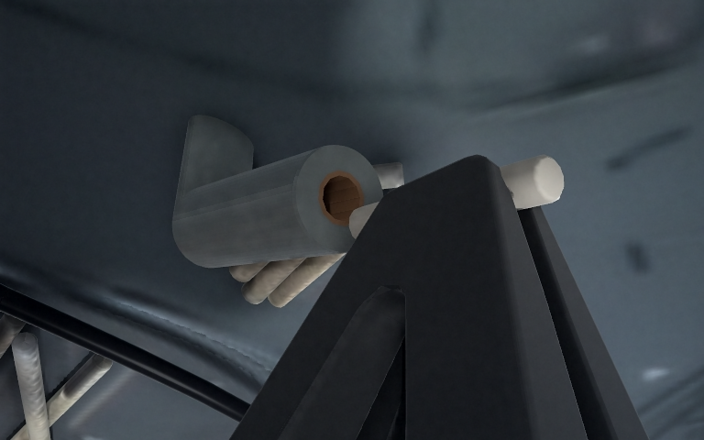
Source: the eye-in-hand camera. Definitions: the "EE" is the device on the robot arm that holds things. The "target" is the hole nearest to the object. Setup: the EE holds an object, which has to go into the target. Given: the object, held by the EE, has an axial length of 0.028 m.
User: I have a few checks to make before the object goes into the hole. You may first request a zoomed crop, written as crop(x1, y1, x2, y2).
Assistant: crop(290, 60, 630, 400)
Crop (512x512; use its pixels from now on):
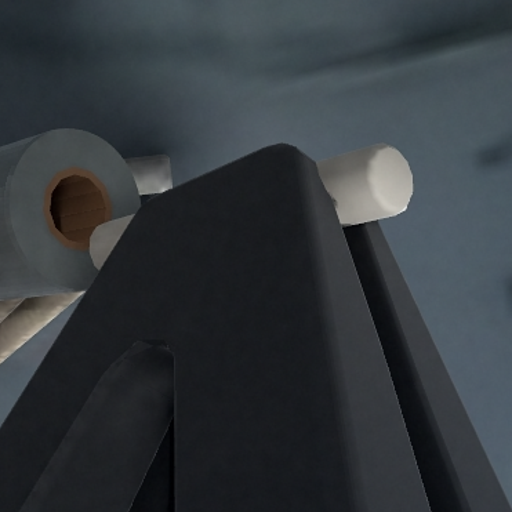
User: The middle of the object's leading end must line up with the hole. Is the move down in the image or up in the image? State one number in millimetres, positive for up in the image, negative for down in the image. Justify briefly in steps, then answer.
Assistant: Leading end at [107, 250], hole at [78, 208]
Gap along the axis ≈ 2.9 mm
Pushed straight in, it lands at [86, 254]
Its miss has a component of 46.2 px down in the image
Scale that way ≈ 12.05 px/mm
Offset = 46.2 / 12.05 = 3.8 mm
=> +3.8
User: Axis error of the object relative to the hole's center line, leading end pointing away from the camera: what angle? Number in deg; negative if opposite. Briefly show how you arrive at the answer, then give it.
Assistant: If it were straight, the object would be seen about 37° from end-on
It's seen about 40° from end-on
Its back end leans 40 - 37 = 3° away from the camera, so its leading end points toward the camera
=> -3
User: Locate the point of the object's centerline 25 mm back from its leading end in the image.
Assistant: [355, 187]
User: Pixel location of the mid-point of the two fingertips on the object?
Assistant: [252, 193]
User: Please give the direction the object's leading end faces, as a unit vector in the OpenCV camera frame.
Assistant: [-0.62, 0.17, 0.77]
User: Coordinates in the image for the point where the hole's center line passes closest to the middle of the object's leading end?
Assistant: [99, 204]
